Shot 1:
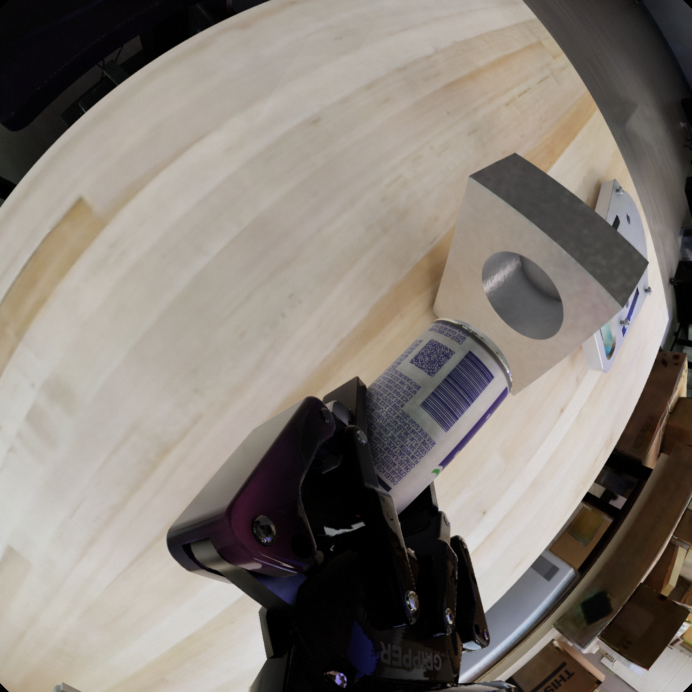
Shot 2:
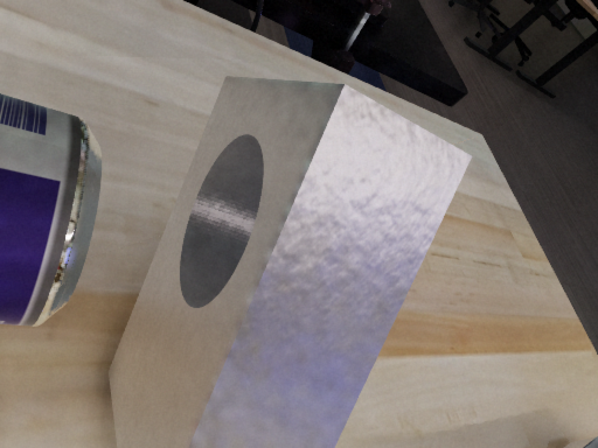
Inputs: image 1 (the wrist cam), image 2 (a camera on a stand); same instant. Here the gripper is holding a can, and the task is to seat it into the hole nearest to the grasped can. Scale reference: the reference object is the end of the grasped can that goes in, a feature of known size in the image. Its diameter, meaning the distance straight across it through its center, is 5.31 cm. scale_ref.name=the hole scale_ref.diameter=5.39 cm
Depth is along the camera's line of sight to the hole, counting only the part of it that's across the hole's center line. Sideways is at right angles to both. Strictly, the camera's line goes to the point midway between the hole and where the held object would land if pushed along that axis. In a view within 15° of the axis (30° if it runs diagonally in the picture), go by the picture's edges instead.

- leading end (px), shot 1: x=476, y=351
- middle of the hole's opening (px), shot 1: x=520, y=297
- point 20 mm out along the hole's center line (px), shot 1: x=498, y=318
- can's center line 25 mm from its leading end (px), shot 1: x=444, y=387
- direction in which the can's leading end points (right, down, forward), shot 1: [0.72, -0.68, 0.15]
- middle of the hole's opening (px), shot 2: x=216, y=218
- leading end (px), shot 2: x=76, y=223
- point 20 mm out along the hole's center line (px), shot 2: x=152, y=197
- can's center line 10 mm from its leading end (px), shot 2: x=33, y=215
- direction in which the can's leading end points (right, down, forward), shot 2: [0.80, 0.19, 0.56]
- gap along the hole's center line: 36.1 mm
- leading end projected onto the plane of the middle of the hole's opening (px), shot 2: x=204, y=259
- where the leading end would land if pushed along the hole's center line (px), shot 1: x=517, y=313
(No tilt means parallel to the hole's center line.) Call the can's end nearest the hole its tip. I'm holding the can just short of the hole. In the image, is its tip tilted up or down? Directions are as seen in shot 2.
Up
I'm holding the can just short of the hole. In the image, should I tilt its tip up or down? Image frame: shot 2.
Down
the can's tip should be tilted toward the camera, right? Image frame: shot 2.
yes
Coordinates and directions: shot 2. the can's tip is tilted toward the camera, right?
no
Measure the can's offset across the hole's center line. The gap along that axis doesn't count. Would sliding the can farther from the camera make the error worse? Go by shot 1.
Yes
